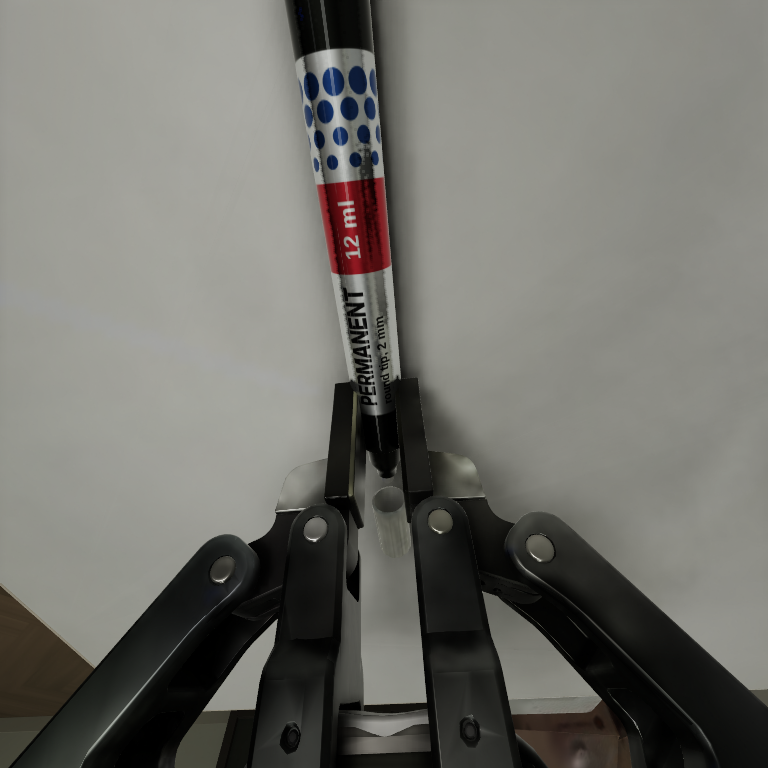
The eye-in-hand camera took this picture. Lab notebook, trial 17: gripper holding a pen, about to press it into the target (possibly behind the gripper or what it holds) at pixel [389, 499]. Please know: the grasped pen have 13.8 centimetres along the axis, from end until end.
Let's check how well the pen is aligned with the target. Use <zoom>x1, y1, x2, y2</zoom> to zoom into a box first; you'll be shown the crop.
<zoom>310, 420, 440, 550</zoom>
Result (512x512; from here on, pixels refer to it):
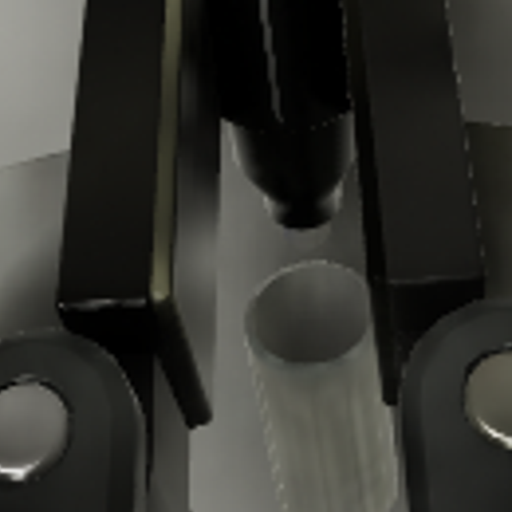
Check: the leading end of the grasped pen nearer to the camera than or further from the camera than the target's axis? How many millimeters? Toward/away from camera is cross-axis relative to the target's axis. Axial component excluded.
0.3 mm nearer
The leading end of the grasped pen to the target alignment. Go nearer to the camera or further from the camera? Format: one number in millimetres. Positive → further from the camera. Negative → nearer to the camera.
0.3
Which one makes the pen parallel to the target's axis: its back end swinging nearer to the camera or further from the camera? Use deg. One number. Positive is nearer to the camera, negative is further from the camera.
0
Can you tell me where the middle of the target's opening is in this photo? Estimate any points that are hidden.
x=311, y=313
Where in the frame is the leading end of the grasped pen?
x=309, y=249
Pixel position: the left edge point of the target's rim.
x=251, y=322
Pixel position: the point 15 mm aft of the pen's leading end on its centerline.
x=294, y=128
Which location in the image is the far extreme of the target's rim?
x=304, y=266
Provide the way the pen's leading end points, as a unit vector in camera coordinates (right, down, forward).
[0.10, 0.85, 0.52]
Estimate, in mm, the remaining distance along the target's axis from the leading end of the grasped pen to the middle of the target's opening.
9.0 mm
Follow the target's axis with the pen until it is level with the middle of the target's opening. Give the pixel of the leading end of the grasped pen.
x=319, y=314
